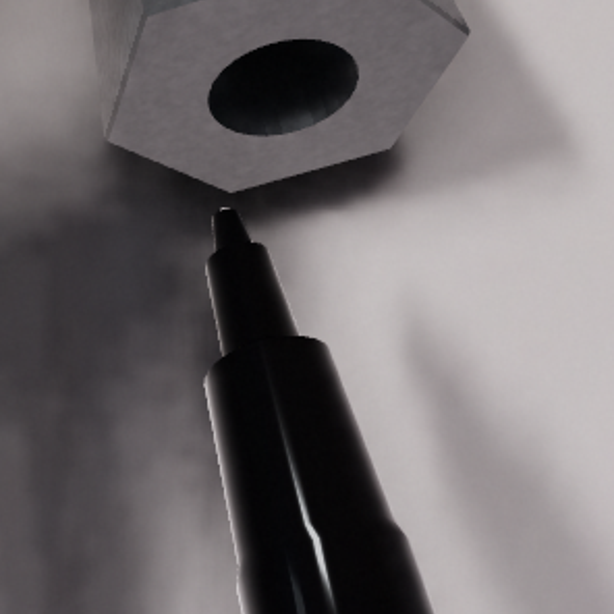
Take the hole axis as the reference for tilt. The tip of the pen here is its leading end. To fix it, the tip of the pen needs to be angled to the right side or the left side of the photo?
It needs to be angled to the right side.

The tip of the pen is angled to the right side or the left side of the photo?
It is angled to the left side.

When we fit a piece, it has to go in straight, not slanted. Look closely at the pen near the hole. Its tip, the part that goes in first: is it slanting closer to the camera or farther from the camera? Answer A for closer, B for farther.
B

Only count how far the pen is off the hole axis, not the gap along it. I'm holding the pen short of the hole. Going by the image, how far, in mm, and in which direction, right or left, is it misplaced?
8.2 mm, left

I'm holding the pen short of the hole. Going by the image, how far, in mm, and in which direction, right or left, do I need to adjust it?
8.2 mm, right

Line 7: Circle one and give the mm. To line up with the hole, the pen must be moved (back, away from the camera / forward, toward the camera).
Forward, toward the camera, 1.2 mm

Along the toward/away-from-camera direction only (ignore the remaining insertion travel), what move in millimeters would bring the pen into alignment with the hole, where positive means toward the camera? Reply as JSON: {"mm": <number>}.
{"mm": 1.2}

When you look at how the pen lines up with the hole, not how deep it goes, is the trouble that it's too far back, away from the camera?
Yes
